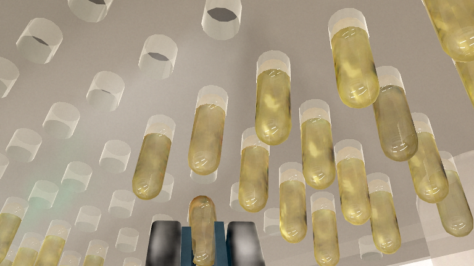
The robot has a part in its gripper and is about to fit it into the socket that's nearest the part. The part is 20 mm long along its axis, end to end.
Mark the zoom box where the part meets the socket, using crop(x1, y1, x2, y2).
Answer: crop(120, 126, 260, 266)
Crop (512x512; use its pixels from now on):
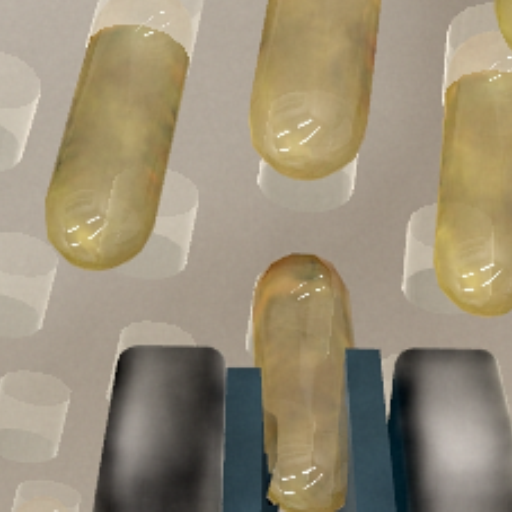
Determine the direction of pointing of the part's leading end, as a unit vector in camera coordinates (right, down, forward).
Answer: [-0.11, -0.52, 0.85]
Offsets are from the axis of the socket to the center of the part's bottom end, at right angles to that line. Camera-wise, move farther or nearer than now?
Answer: Nearer
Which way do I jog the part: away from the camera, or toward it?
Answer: toward
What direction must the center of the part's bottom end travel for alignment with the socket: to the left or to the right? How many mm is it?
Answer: 0 mm
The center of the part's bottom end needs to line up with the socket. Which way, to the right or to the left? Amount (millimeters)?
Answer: 0 mm
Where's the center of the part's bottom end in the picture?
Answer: x=299, y=269
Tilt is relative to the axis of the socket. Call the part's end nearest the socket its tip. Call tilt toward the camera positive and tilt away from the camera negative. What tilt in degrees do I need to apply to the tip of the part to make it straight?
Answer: +18°
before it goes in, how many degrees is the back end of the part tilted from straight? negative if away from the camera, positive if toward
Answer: +18°
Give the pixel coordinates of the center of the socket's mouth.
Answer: x=305, y=184
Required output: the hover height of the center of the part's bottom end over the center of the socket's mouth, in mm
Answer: 5 mm
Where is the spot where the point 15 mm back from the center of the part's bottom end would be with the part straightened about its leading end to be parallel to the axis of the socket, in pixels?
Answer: x=268, y=488
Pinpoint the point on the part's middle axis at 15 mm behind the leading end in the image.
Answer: x=310, y=442
